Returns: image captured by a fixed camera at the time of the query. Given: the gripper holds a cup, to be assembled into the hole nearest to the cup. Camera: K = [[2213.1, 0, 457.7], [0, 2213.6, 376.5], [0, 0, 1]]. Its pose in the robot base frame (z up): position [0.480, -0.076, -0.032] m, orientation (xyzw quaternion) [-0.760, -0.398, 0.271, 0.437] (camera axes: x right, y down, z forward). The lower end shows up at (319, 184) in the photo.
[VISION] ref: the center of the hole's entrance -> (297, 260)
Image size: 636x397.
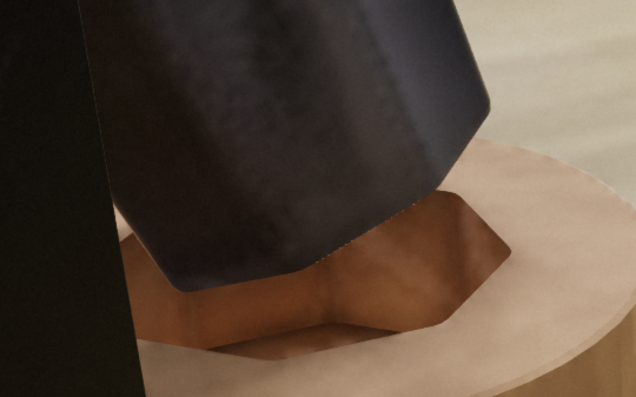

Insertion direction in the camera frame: [0.06, 0.88, 0.47]
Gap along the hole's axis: 9.2 mm
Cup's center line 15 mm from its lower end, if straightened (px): (309, 82)
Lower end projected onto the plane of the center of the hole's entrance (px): (325, 244)
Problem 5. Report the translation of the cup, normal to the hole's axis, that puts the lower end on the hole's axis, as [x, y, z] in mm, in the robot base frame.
[2.1, -5.7, 0.0]
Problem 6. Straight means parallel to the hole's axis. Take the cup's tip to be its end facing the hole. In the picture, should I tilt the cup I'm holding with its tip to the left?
Yes
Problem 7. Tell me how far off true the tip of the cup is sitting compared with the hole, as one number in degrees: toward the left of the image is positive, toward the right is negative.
-21°
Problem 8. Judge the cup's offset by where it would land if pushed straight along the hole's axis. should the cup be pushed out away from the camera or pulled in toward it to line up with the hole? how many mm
pulled in toward the camera, 4.4 mm
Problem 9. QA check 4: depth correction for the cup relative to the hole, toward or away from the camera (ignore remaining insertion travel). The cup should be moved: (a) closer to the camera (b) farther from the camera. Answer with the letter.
a
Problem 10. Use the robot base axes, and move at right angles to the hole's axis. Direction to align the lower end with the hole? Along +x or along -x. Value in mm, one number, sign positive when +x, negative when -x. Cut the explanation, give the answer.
+2.1
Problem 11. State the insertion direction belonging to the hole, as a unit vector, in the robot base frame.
[0.00, 0.00, -1.00]
